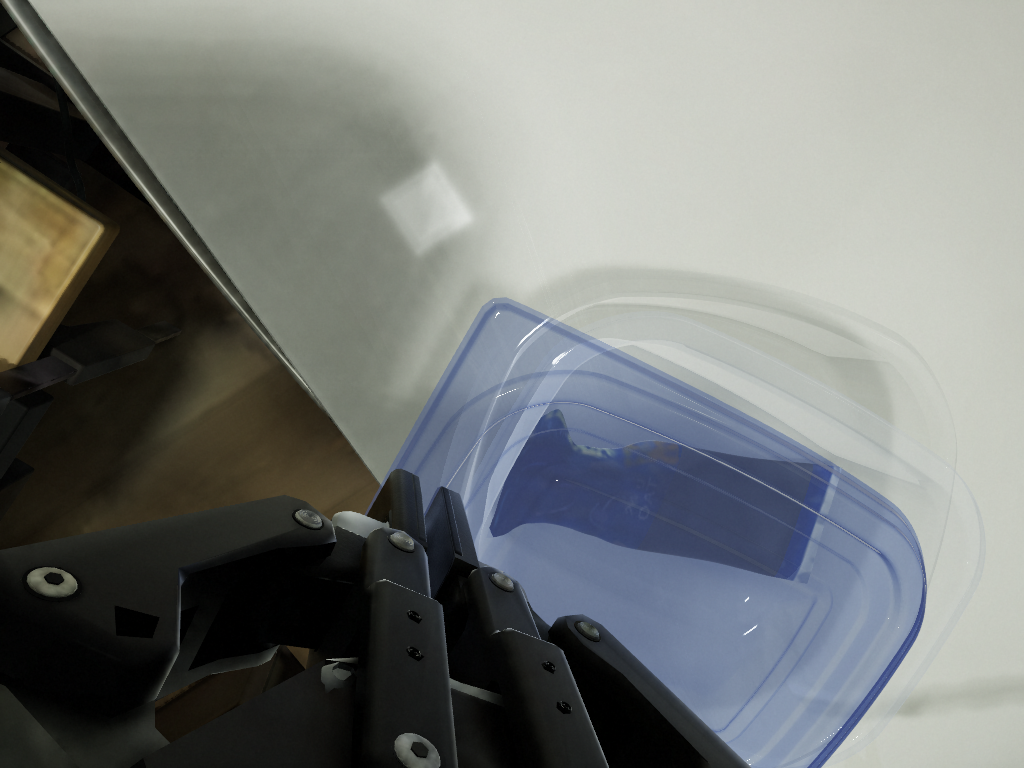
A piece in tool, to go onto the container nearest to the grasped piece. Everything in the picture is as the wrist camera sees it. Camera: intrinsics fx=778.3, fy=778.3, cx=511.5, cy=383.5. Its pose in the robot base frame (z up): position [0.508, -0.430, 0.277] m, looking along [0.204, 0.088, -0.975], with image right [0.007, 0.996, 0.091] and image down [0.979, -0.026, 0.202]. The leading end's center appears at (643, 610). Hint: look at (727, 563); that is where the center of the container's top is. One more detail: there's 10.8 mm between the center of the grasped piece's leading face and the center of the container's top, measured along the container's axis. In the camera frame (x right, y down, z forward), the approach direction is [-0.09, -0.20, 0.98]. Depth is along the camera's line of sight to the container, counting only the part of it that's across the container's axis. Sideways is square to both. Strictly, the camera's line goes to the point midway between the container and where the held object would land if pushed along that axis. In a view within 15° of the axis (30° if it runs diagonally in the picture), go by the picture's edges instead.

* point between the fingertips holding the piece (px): (409, 516)
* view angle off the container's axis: 32°
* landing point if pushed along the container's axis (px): (633, 592)
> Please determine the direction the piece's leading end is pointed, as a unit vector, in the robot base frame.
[-0.12, -0.04, -0.99]
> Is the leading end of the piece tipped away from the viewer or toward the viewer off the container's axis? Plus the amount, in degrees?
7° toward
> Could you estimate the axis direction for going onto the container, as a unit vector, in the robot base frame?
[0.00, 0.00, -1.00]
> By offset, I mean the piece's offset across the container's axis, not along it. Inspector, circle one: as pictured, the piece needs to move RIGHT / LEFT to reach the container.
Right
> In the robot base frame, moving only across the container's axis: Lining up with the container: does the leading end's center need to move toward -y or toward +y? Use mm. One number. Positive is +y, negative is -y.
27.8
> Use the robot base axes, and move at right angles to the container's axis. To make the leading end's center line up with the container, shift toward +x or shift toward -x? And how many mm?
7.5 mm -x
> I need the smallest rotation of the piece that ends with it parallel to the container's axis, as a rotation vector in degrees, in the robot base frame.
[2, -7, 0]
